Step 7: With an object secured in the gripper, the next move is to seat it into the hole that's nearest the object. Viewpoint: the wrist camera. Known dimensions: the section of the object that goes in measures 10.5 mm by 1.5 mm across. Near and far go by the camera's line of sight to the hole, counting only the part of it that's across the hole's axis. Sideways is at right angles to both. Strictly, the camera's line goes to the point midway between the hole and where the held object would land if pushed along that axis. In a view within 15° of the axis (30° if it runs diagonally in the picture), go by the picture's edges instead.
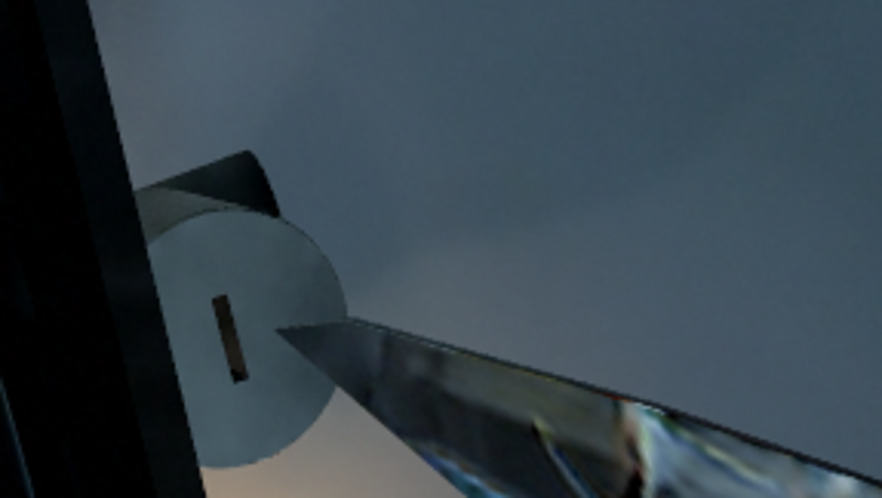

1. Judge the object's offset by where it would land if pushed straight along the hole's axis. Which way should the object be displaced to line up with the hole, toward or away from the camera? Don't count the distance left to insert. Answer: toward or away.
toward

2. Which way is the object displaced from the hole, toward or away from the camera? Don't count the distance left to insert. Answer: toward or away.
away

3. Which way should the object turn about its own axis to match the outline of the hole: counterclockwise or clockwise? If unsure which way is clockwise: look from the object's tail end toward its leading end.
counterclockwise

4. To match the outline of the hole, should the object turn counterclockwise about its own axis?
yes

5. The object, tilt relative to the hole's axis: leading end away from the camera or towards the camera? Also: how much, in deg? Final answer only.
towards, 9.2 degrees

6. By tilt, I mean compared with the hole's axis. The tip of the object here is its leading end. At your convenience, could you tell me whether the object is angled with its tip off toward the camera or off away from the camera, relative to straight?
Toward

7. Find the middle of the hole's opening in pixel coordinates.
[230, 338]

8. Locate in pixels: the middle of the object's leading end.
[277, 328]

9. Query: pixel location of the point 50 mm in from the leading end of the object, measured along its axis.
[533, 436]

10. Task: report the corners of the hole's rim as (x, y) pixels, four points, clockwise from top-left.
[210, 298], [226, 293], [249, 378], [233, 384]

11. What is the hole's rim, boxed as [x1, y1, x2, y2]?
[210, 293, 249, 384]

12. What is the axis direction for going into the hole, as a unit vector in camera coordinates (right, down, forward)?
[-0.37, -0.03, 0.93]

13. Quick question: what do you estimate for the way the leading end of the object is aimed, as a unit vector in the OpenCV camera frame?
[-0.50, -0.10, 0.86]

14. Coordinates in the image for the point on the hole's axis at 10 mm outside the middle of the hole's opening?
[259, 352]

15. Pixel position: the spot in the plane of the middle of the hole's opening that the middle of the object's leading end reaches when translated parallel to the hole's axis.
[263, 322]
